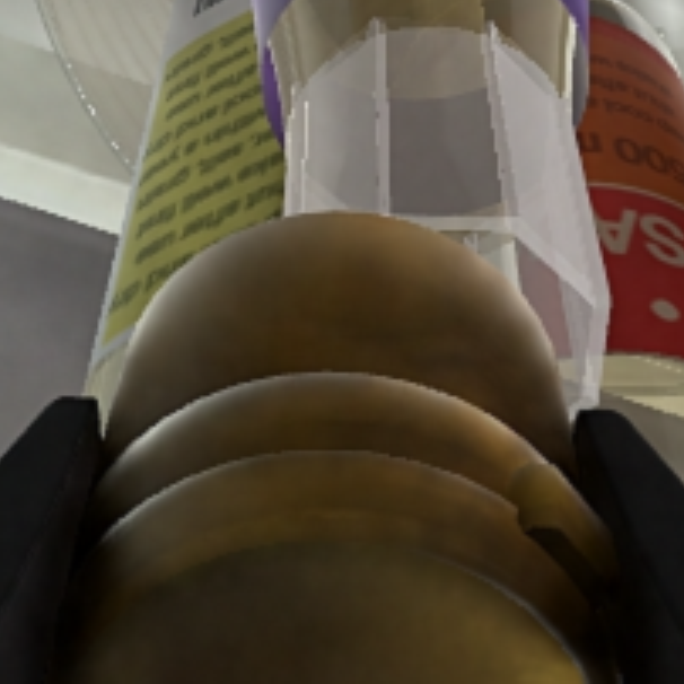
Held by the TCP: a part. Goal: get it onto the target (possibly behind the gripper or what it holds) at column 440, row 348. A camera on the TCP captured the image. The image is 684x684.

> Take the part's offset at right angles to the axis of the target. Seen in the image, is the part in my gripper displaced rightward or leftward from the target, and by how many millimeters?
Leftward, 7.9 mm
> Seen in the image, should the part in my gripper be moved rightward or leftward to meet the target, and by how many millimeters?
Rightward, 7.9 mm
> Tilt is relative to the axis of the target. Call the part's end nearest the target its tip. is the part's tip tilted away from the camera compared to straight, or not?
yes
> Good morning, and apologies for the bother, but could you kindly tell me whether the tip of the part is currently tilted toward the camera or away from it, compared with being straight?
Away
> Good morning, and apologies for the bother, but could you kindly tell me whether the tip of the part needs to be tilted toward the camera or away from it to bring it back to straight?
Toward
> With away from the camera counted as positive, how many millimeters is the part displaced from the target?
-1.0 mm
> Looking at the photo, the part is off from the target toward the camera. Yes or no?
Yes
